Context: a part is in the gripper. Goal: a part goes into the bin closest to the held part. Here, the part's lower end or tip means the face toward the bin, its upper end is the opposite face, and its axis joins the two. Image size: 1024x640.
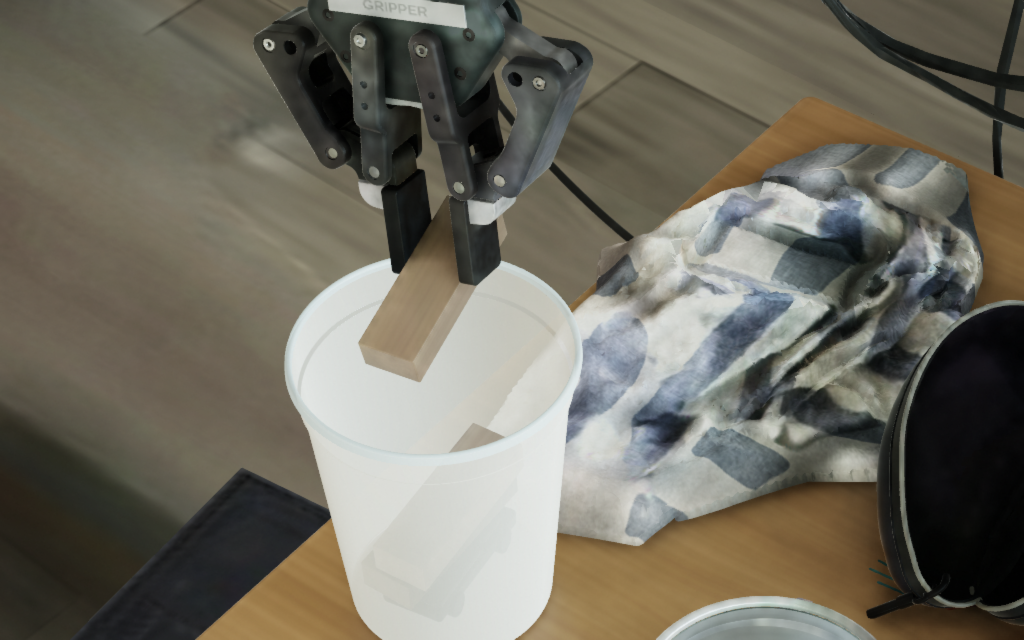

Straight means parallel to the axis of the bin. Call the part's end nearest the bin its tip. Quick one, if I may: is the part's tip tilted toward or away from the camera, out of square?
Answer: Away
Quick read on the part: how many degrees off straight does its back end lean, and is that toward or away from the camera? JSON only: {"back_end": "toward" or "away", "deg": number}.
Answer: {"back_end": "toward", "deg": 11.9}
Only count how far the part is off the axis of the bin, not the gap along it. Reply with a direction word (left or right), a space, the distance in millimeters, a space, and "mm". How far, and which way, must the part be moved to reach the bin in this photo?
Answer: left 3 mm
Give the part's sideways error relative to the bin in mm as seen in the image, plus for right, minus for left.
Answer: +3 mm
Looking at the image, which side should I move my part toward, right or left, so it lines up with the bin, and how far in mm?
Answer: Left, 3 mm
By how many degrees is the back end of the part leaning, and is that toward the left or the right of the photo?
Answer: 7.5°, toward the left.
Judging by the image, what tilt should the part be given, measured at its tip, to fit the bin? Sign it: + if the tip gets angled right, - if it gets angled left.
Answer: -7.5°
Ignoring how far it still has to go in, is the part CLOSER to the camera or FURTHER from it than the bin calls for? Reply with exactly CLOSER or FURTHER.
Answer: FURTHER
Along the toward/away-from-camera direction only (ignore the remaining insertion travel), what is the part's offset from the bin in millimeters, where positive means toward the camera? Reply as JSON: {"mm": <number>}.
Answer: {"mm": -17}
